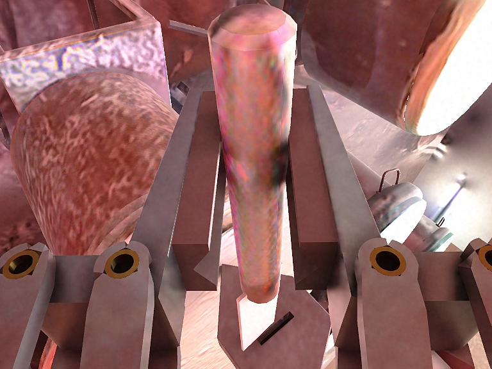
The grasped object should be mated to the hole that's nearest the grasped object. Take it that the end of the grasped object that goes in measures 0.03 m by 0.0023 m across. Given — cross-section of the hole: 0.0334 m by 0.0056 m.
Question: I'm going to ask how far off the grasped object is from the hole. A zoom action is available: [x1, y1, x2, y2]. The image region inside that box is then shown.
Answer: [170, 239, 300, 369]
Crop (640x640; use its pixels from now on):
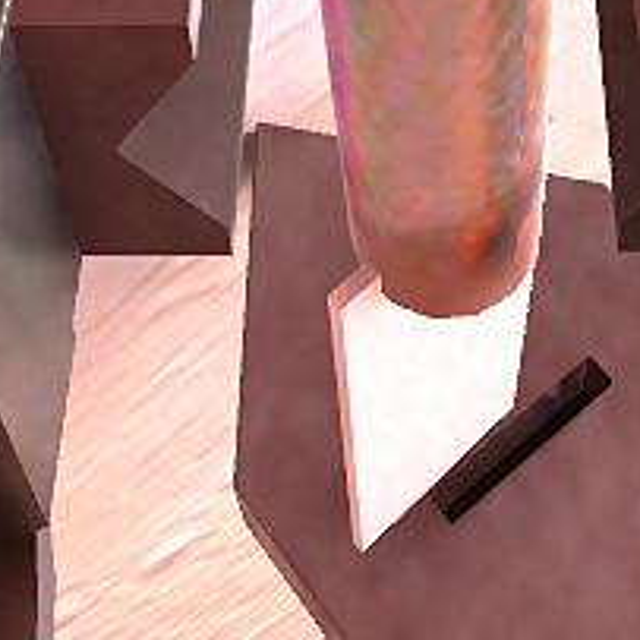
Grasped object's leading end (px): (435, 472)
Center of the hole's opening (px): (522, 437)
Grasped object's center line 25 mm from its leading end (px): (434, 415)
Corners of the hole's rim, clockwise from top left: (427, 494), (589, 354), (614, 382), (451, 525)
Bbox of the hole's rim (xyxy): [427, 354, 614, 525]
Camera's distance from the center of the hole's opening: 28.9 cm
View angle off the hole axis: 18°
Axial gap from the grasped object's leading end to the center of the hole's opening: 13 mm
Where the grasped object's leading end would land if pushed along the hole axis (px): (435, 500)
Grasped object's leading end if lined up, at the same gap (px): (525, 407)
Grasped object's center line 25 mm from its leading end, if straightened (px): (434, 413)
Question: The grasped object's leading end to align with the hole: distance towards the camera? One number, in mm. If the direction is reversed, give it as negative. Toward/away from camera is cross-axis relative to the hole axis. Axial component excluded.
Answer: -10
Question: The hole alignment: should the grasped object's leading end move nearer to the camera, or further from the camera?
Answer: Further
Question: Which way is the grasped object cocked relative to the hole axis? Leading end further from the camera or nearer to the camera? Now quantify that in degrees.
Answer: Further, 1°
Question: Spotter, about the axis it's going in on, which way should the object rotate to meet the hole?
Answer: Clockwise
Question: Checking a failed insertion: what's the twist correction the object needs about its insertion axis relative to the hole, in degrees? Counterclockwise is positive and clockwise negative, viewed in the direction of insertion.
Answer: -3°
